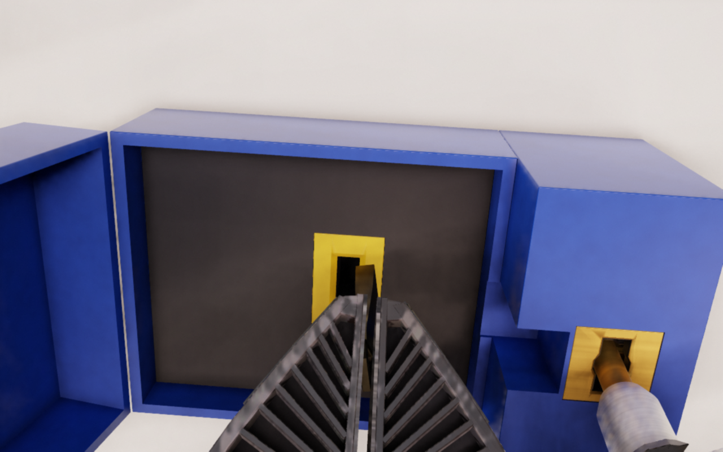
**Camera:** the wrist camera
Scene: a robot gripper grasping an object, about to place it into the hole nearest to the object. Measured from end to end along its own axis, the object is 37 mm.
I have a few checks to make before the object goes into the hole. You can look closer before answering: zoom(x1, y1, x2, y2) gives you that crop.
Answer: zoom(260, 190, 490, 420)
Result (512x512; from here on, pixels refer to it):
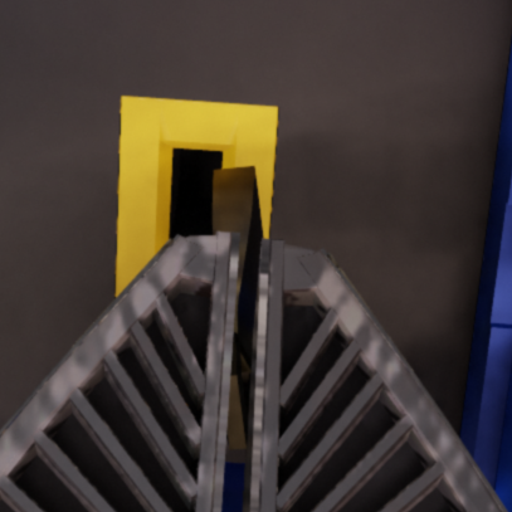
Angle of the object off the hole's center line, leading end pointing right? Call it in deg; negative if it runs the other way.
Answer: -1.4
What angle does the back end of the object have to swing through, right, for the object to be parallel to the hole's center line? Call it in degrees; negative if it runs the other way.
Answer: -1.4
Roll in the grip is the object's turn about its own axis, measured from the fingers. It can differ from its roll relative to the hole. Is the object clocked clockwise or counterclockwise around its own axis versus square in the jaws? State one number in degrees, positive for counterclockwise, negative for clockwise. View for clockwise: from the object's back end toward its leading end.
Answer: 10.2
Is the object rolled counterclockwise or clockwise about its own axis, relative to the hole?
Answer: counterclockwise
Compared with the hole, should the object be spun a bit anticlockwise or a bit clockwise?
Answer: clockwise
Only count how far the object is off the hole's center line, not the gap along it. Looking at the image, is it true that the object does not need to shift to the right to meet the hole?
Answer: Yes
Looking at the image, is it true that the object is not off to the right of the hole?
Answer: No
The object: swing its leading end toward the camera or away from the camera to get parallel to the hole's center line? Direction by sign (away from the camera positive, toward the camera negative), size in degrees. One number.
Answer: -0.4
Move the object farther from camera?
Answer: Yes
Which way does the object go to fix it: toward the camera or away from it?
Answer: Away from the camera, 5 mm.
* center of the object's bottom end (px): (240, 216)
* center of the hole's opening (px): (194, 205)
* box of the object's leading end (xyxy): [213, 165, 266, 266]
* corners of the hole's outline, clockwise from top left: (164, 144), (231, 149), (223, 264), (158, 259)
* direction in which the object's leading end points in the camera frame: [0.02, -0.34, 0.94]
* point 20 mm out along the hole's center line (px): (180, 288)
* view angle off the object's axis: 25.5°
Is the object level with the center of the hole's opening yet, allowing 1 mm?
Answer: no
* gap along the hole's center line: 13 mm
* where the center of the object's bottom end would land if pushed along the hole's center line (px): (244, 168)
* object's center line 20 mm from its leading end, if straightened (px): (231, 309)
